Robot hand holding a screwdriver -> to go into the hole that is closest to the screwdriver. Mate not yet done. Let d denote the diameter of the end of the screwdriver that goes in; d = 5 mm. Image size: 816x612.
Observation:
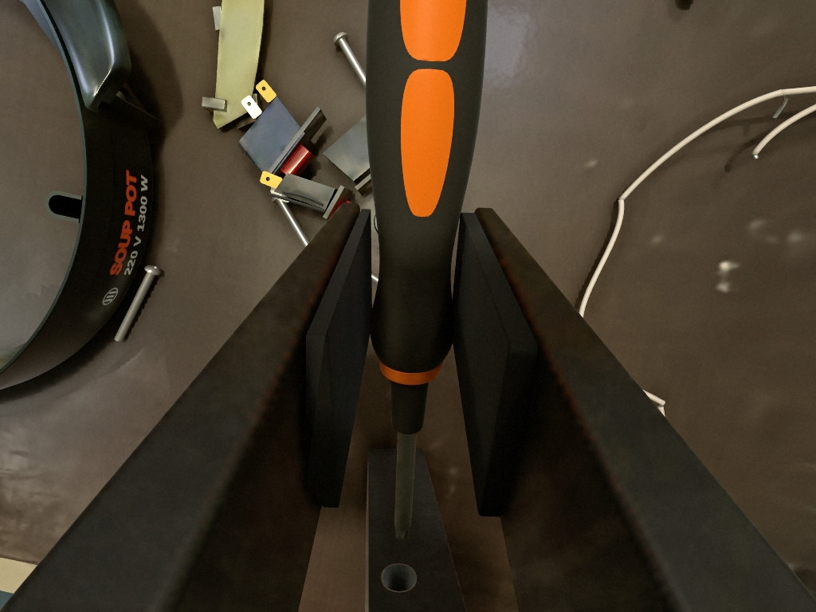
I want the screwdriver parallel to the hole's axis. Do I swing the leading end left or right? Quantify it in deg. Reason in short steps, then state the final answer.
Leading end at [401, 541]
50 mm back along its center line: [408, 412]
If it were straight, that would be at [409, 385]
The difference has a component of 0.1 px left
At about 3.68 px/mm, that's 0.1 / 3.68 = 0.0 mm
Its tail end leans asin(0.0 / 50) = 0° that way
Answer: 0°
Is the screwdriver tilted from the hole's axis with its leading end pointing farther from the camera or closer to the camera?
farther
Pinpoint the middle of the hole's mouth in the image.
[398, 577]
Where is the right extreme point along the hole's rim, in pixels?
[415, 578]
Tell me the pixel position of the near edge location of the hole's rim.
[398, 591]
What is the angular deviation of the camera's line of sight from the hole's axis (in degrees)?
48°
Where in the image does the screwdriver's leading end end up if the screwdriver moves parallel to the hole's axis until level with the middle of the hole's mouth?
[400, 577]
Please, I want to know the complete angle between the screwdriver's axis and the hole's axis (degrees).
17°
